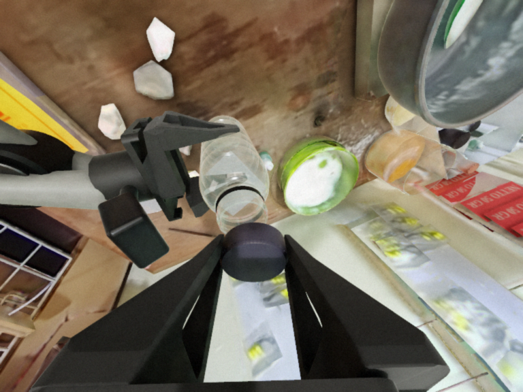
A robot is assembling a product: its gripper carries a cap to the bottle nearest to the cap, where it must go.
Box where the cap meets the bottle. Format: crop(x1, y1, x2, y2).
crop(170, 160, 300, 290)
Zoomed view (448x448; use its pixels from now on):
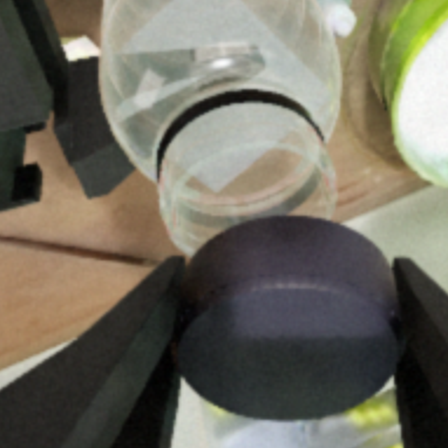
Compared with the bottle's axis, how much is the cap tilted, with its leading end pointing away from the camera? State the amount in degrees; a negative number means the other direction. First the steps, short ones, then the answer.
If it were straight, the cap would be seen about 54° from end-on
It's seen about 50° from end-on
Its back end leans 54 - 50 = 4° towards the camera, so its leading end points away from the camera
=> 4
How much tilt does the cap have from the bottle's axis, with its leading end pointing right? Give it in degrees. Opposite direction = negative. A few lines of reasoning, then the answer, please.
Leading end at [289, 293]
10 mm back along its center line: [288, 340]
If it were straight, that would be at [300, 340]
The difference has a component of 11.6 px left
At about 5.96 px/mm, that's 11.6 / 5.96 = 1.9 mm
Its back end leans asin(1.9 / 10) = 11° that way, so its leading end points right
=> 11
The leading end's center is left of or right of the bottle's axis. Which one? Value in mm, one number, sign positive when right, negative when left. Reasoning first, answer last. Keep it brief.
Leading end at [289, 293], bottle at [253, 210]
Gap along the axis ≈ 22.6 mm
Pushed straight on, it lands at [267, 206]
Its miss has a component of 14.3 px right
Scale that way ≈ 4.78 px/mm
Offset = 14.3 / 4.78 = 3.0 mm
=> 3.0
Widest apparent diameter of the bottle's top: 175 px
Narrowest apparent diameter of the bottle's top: 122 px
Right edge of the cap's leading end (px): [395, 281]
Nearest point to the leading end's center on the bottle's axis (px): [272, 297]
